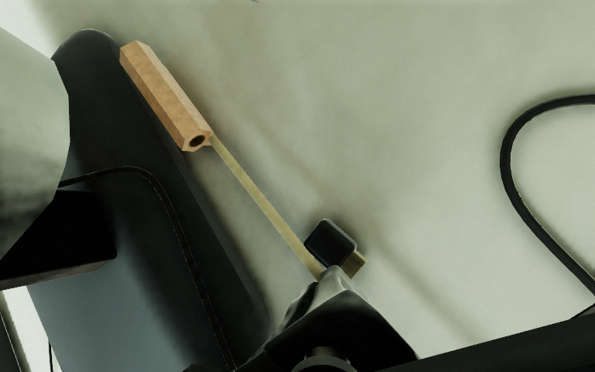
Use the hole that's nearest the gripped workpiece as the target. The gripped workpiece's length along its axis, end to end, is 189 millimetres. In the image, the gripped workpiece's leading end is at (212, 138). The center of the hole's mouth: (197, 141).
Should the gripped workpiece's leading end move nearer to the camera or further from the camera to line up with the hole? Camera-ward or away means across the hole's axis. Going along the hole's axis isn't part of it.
nearer
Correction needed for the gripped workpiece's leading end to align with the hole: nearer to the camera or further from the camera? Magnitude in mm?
nearer, 4.4 mm
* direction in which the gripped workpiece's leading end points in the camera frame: [-0.62, -0.73, 0.31]
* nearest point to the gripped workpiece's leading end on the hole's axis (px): (197, 142)
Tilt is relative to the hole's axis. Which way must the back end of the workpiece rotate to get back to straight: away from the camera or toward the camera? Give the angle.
Away from the camera, 6°
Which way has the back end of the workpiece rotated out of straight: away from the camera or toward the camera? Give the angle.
Toward the camera, 6°
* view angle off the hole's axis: 61 degrees
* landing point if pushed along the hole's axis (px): (211, 137)
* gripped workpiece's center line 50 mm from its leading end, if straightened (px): (270, 218)
